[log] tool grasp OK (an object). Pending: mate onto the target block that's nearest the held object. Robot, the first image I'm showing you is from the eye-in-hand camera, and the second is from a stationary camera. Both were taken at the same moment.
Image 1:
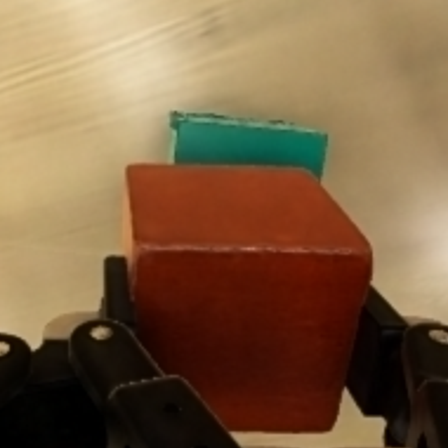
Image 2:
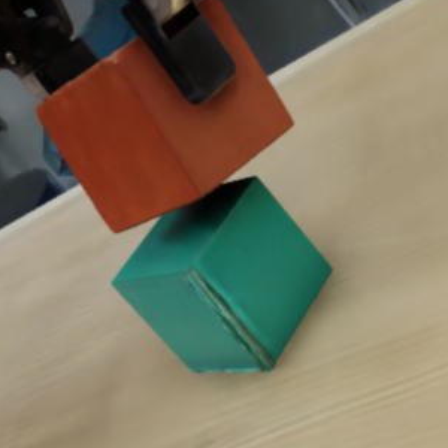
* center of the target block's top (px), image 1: (240, 199)
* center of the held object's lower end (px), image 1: (207, 243)
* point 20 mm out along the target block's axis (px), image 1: (251, 211)
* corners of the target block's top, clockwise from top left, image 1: (173, 118), (330, 133), (306, 279), (156, 262)
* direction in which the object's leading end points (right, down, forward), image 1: [0.00, -0.42, 0.91]
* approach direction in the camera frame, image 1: [0.08, -0.18, 0.98]
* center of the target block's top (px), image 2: (182, 229)
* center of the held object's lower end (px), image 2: (204, 181)
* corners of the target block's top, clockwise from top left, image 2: (177, 193), (259, 172), (188, 272), (108, 284)
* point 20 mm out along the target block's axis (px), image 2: (144, 186)
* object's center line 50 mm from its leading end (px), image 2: (121, 50)
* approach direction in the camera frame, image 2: [0.63, 0.71, 0.33]
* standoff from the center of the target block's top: 8.1 mm
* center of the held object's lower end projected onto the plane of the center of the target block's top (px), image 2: (219, 198)
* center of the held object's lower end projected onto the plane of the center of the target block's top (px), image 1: (204, 237)
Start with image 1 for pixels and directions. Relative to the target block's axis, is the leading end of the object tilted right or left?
left
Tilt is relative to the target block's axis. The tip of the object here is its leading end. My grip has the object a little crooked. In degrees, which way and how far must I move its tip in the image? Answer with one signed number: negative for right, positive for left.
-4°
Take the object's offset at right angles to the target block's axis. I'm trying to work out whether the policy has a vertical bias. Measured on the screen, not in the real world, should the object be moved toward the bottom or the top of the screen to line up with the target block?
Top
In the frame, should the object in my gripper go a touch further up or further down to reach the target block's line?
up
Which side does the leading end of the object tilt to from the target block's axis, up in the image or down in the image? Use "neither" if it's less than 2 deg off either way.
up
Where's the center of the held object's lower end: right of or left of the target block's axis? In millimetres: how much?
left, 10.4 mm
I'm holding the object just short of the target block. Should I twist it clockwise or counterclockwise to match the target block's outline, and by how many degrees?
Clockwise, 4 degrees.
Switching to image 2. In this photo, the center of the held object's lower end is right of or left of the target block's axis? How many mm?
right, 15.8 mm
